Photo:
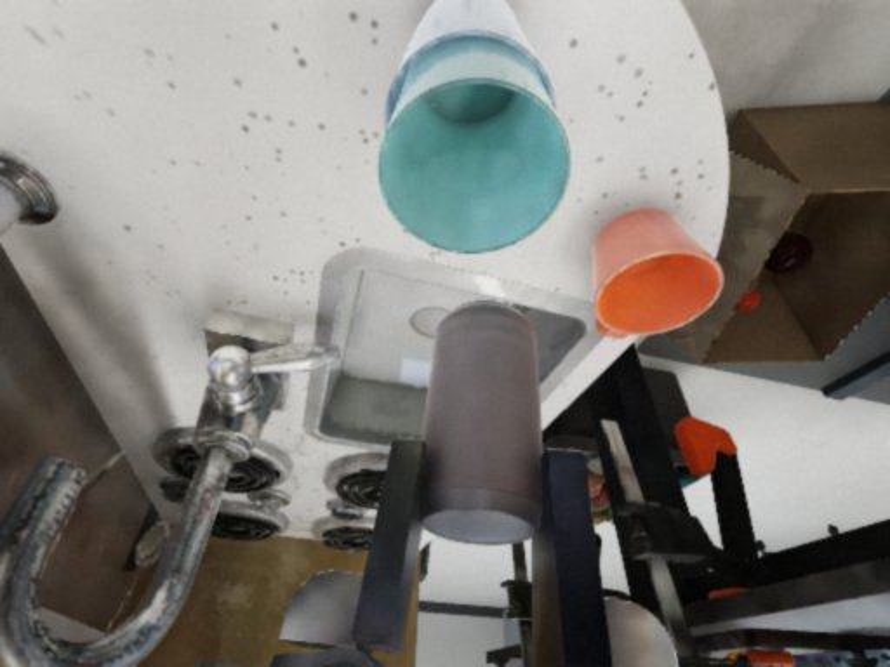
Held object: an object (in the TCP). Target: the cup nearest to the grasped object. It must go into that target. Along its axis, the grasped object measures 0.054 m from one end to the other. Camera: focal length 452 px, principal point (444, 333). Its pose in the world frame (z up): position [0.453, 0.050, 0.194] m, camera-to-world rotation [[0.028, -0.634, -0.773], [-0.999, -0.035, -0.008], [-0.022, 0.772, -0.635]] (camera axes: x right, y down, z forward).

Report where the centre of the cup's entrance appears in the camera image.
(473, 179)
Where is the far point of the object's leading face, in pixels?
(486, 355)
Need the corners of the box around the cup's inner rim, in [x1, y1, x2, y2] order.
[383, 85, 566, 249]
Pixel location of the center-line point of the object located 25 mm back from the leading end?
(482, 406)
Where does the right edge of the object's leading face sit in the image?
(530, 329)
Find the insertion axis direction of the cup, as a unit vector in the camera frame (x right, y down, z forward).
[0.02, -0.77, 0.63]
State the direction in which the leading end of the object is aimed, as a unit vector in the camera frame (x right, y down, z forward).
[0.08, -0.77, 0.63]
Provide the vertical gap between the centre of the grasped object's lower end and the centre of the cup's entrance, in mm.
20.6
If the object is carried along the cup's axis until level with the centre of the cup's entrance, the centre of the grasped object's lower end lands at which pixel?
(483, 278)
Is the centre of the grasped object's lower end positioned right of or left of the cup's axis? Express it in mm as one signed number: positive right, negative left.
1.6
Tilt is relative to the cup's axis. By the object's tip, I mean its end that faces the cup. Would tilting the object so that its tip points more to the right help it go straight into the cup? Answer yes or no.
no
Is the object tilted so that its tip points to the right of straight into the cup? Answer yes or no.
yes
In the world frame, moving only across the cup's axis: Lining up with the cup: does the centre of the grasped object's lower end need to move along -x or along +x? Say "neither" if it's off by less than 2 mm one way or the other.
+x
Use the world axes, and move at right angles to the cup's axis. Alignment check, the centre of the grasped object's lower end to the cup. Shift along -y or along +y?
+y
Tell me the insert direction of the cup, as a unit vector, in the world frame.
[0.00, 0.00, -1.00]
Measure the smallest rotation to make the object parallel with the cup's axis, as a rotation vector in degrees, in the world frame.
[4, 0, 0]
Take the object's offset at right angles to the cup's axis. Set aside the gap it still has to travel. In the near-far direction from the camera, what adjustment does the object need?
Move it nearer the camera.
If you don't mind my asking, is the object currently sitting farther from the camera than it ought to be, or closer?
farther
